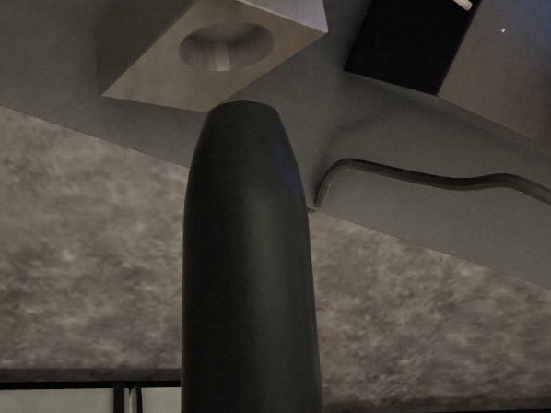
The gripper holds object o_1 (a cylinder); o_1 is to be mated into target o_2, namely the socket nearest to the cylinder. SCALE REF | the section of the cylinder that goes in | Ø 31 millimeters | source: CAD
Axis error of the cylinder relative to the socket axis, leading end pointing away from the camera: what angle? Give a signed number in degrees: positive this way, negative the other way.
7.4
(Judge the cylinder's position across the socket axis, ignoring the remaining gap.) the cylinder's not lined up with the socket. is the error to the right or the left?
to the right
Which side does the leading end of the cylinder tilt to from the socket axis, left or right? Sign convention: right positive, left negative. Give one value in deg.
5.3
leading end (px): (242, 116)
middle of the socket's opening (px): (227, 48)
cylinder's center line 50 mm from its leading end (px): (247, 264)
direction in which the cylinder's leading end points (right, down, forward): [-0.05, -0.95, 0.32]
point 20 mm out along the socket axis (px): (234, 102)
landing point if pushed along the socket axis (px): (232, 47)
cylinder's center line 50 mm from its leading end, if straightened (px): (263, 265)
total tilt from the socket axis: 9.1 degrees
